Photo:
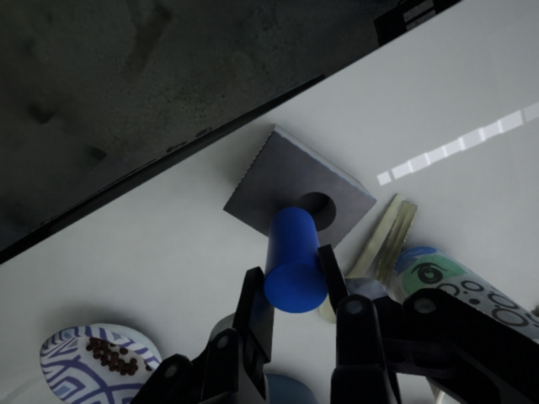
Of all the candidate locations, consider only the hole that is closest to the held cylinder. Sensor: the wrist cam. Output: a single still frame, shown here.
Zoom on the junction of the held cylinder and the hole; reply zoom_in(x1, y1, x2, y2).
zoom_in(210, 160, 380, 330)
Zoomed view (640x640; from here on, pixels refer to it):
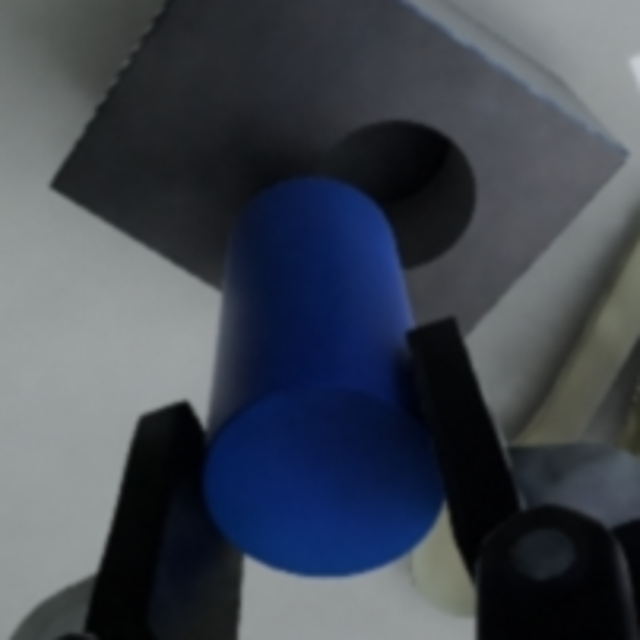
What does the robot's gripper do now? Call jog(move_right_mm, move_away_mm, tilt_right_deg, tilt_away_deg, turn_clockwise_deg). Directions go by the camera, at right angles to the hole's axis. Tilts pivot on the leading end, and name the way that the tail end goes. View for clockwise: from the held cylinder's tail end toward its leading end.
jog(16.0, -3.6, 0, -1, 0)
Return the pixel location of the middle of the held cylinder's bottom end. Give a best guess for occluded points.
(310, 252)
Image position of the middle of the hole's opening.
(392, 198)
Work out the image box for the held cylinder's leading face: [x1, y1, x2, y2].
[227, 176, 394, 323]
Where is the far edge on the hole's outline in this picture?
(400, 270)
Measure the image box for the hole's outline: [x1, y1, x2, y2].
[310, 120, 475, 271]
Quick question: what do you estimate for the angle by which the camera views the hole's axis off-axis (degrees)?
25°
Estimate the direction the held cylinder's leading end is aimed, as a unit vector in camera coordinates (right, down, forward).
[0.06, -0.39, 0.92]
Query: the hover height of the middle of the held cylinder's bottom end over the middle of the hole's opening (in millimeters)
11 mm
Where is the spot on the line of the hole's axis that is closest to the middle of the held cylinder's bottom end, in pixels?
(398, 223)
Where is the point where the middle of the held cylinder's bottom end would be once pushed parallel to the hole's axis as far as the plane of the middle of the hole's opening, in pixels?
(309, 225)
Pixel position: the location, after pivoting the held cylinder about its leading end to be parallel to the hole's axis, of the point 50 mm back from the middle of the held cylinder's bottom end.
(316, 430)
